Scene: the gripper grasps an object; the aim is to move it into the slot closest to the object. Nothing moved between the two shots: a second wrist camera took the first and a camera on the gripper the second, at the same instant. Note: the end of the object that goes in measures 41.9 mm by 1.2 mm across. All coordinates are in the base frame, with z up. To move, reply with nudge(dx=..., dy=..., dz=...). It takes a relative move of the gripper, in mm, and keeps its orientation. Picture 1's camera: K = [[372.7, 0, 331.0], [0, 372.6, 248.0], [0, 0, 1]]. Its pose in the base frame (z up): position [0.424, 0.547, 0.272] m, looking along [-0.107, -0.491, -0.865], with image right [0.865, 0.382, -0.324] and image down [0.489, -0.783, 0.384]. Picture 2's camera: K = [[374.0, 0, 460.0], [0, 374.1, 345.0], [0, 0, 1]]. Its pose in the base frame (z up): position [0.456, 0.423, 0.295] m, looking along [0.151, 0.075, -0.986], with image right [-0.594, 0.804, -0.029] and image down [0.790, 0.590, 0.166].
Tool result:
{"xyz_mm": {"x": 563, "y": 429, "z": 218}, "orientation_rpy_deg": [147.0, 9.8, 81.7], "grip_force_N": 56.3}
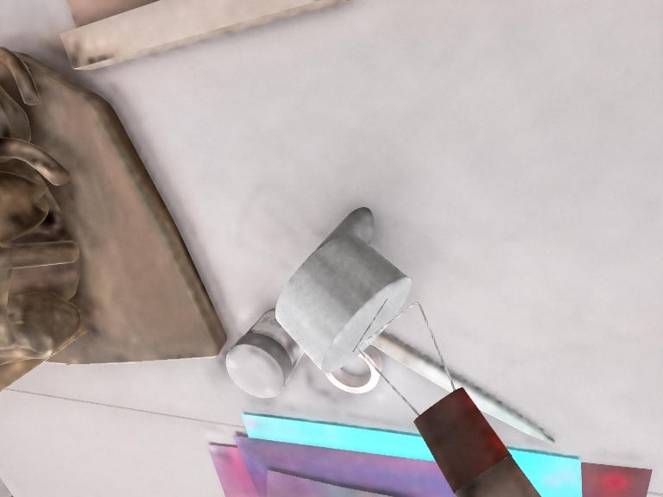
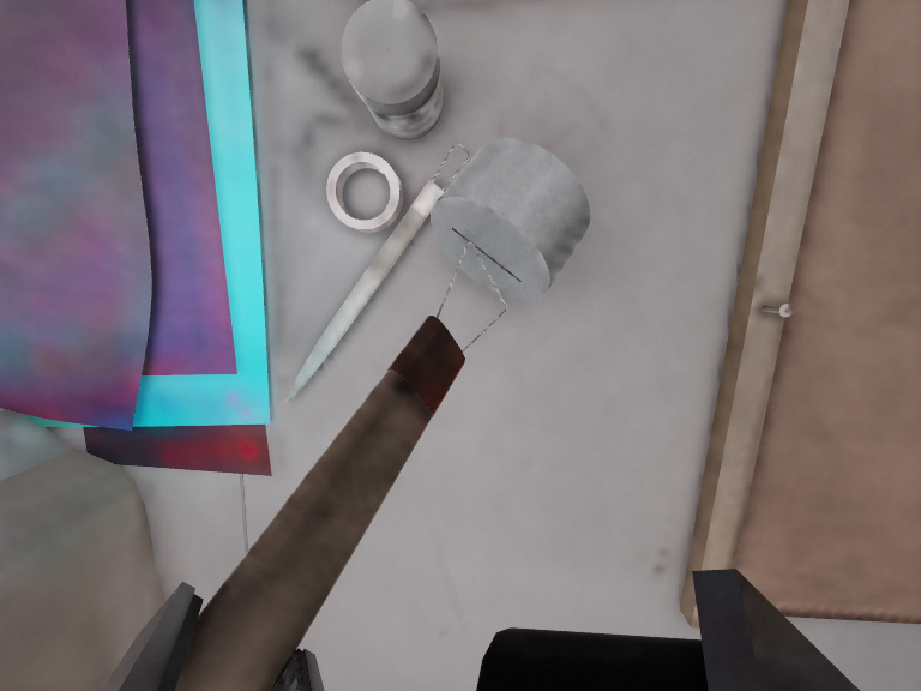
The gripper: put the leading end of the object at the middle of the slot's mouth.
nudge(dx=-7, dy=-7, dz=1)
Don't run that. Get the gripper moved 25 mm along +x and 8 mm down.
nudge(dx=25, dy=0, dz=-8)
